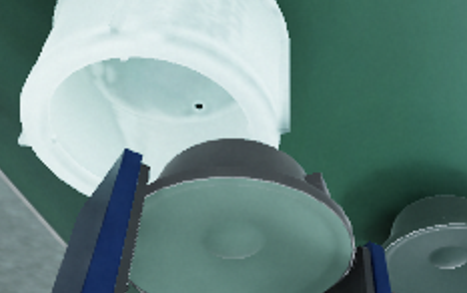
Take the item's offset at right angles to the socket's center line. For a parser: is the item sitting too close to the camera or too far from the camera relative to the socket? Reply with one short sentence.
It is too far from the camera.
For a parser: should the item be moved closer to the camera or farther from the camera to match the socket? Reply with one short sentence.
It should be moved closer to the camera.
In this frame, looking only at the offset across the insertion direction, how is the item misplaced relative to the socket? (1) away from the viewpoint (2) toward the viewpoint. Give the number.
1
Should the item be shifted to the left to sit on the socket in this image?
Yes
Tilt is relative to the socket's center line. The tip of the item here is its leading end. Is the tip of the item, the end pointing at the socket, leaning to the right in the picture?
No
